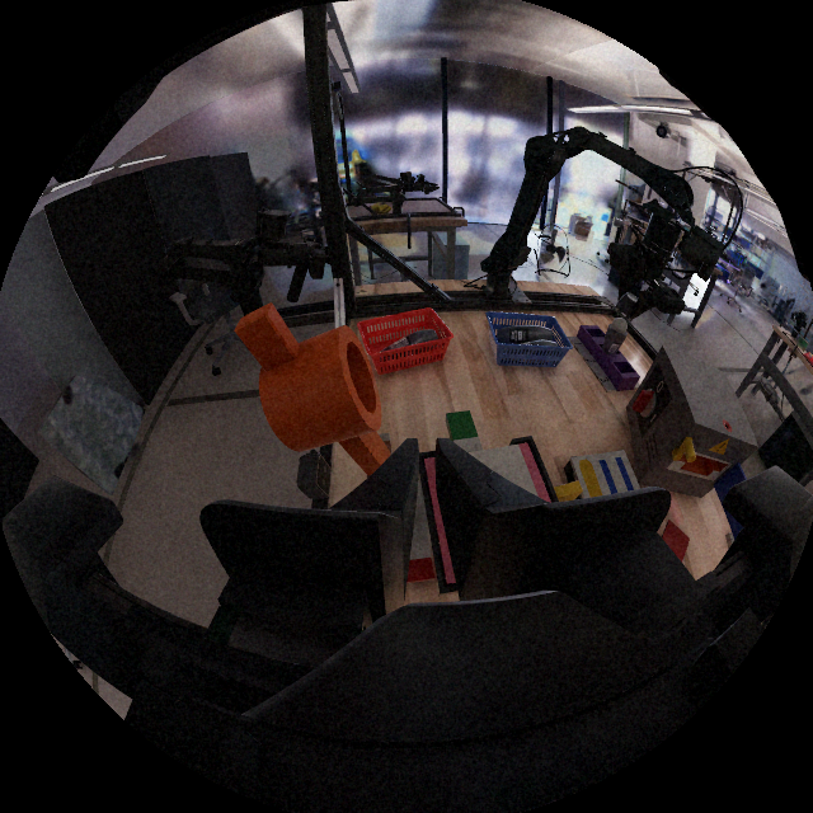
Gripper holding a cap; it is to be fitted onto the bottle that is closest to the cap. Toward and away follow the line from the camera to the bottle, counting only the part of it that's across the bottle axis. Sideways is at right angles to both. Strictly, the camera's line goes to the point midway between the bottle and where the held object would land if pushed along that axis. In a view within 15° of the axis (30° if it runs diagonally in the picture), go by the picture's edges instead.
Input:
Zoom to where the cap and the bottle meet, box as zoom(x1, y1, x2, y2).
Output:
zoom(540, 260, 670, 390)
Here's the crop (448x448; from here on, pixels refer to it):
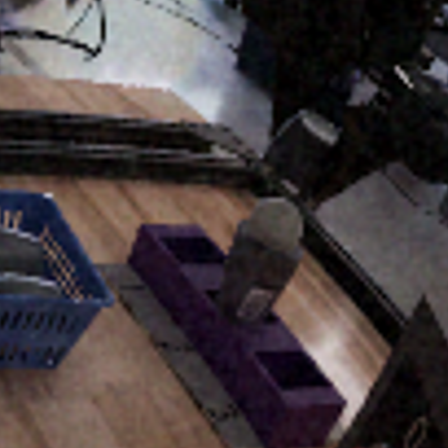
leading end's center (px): (298, 170)
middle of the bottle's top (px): (285, 202)
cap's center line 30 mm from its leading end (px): (320, 129)
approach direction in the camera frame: [0.04, 0.67, 0.74]
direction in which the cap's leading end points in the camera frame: [0.02, 0.55, 0.84]
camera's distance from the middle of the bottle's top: 63.8 cm
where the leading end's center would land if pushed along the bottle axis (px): (285, 204)

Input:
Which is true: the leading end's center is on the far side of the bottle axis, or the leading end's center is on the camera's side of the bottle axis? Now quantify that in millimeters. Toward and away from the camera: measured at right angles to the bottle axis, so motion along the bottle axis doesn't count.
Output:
Unclear from this view: probably between 20.0 mm to the camera's side and 10.0 mm to the far side. A closer look or another angle would help.

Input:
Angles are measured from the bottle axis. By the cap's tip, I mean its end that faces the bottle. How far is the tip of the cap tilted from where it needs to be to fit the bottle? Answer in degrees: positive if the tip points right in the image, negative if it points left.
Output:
-7°

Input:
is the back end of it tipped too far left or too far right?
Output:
right
